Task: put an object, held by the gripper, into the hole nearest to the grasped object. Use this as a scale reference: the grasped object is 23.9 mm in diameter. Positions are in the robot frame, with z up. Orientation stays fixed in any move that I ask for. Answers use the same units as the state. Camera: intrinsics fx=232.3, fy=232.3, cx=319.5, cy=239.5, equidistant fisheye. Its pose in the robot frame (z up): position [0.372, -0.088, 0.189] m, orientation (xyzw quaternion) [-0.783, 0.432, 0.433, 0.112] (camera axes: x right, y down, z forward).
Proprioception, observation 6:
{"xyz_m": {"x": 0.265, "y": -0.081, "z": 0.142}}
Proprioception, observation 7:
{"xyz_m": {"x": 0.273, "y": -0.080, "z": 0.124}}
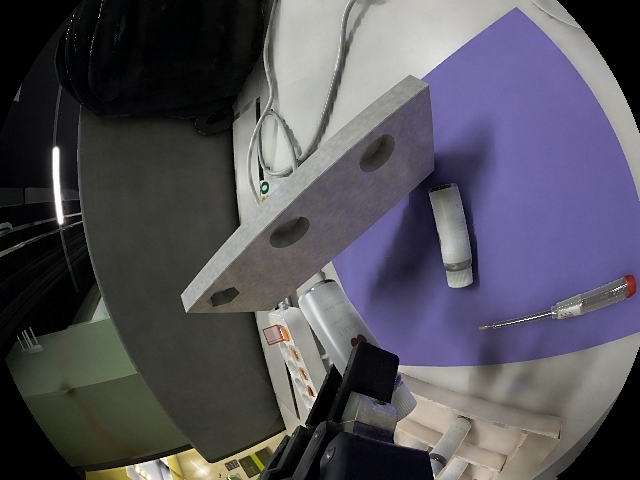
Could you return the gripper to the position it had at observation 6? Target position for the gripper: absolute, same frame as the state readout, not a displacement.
{"x": 0.265, "y": -0.081, "z": 0.142}

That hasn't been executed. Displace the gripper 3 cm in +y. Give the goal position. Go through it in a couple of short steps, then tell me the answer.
Now at {"x": 0.273, "y": -0.080, "z": 0.124}
Move by {"x": 0.000, "y": 0.030, "z": 0.000}
x: 0.273 + 0.000 = 0.273
y: -0.080 + 0.030 = -0.050
z: 0.124 + 0.000 = 0.124
Final answer: {"x": 0.273, "y": -0.050, "z": 0.124}
